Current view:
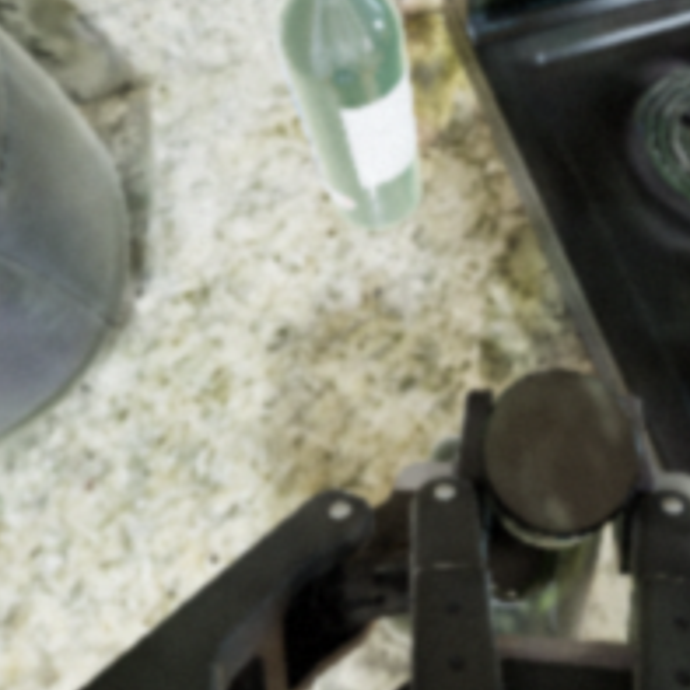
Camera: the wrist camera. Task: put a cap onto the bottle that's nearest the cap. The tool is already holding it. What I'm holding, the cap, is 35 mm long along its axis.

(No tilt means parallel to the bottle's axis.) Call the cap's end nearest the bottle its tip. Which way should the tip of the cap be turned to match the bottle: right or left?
Left

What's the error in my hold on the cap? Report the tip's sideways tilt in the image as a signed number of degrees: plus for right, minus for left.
3°

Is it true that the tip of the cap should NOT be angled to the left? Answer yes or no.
no

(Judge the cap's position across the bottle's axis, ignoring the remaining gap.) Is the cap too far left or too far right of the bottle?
right

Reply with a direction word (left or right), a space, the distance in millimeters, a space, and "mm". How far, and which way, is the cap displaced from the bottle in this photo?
right 7 mm

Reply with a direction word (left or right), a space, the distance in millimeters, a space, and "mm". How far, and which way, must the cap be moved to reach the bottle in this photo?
left 7 mm

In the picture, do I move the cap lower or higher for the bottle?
Move it lower in the picture.
